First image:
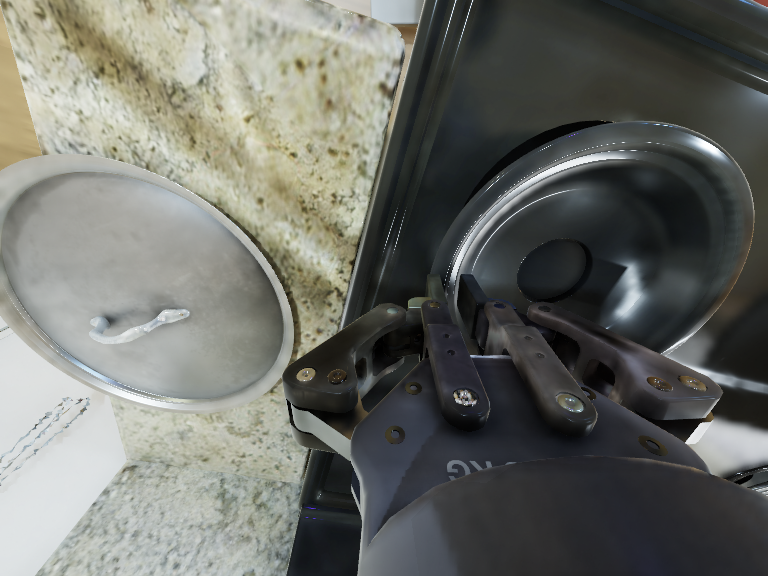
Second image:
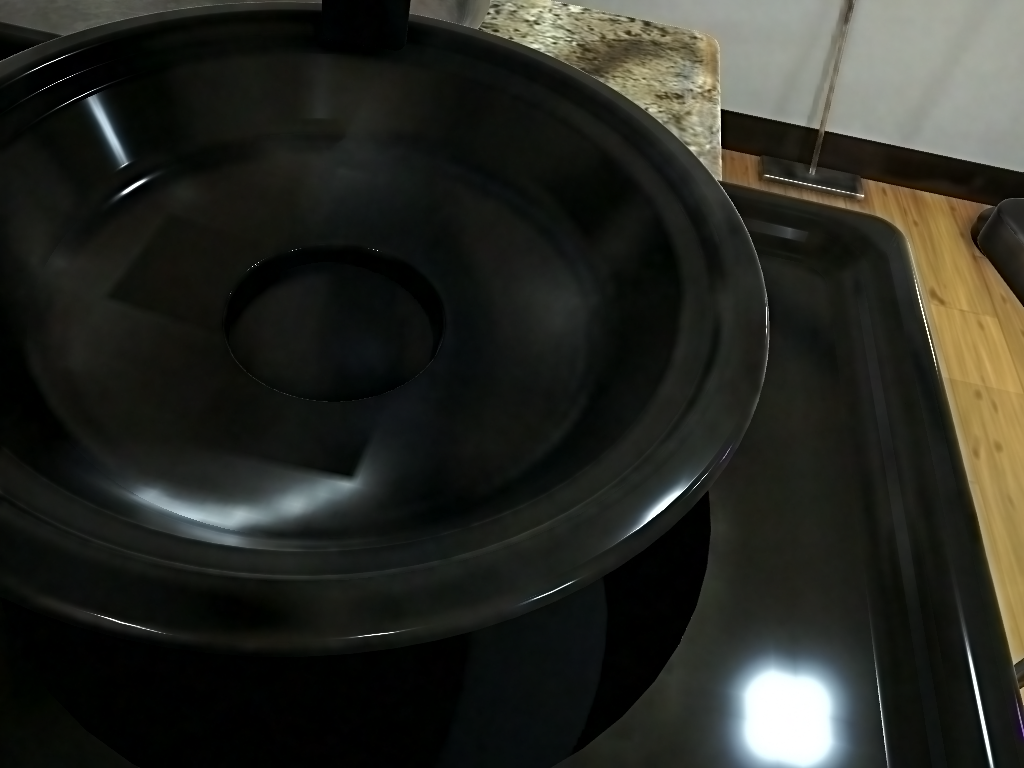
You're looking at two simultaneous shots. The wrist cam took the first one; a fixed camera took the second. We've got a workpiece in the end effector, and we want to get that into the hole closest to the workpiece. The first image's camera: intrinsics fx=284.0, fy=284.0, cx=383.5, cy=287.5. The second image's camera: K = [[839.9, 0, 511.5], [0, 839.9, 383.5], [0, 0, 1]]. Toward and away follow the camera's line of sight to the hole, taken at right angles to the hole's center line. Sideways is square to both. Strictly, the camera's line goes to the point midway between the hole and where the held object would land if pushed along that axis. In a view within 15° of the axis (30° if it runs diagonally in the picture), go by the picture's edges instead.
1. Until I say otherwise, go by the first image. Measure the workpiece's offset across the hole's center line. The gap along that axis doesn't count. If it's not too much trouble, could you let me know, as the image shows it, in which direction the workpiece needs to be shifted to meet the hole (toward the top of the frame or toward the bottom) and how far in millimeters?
Toward the top of the frame, 16.5 mm

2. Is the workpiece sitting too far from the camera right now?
No

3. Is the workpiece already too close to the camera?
Yes

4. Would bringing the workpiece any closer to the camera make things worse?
Yes
